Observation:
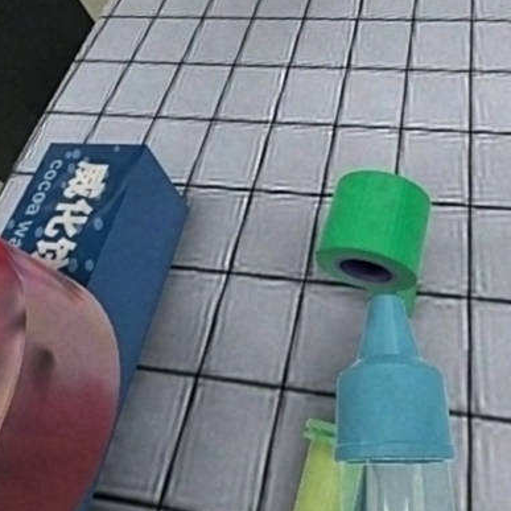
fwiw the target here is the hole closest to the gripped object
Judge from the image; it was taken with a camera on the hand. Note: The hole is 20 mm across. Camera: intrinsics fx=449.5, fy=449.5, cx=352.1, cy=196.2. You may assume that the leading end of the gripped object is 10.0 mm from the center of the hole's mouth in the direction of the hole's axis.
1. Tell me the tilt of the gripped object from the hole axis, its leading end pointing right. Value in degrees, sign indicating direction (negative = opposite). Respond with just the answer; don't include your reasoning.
-14.0

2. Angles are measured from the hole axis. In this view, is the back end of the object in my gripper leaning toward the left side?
No

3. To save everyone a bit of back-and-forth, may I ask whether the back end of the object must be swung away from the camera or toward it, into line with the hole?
Away

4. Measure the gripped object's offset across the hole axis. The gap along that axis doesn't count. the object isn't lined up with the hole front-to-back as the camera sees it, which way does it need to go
back, away from the camera

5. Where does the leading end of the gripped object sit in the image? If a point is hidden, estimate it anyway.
[386, 299]

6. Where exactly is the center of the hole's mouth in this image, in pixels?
[365, 271]

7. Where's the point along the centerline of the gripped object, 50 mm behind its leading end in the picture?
[394, 470]

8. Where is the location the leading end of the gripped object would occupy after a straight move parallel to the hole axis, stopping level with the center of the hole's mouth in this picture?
[391, 272]
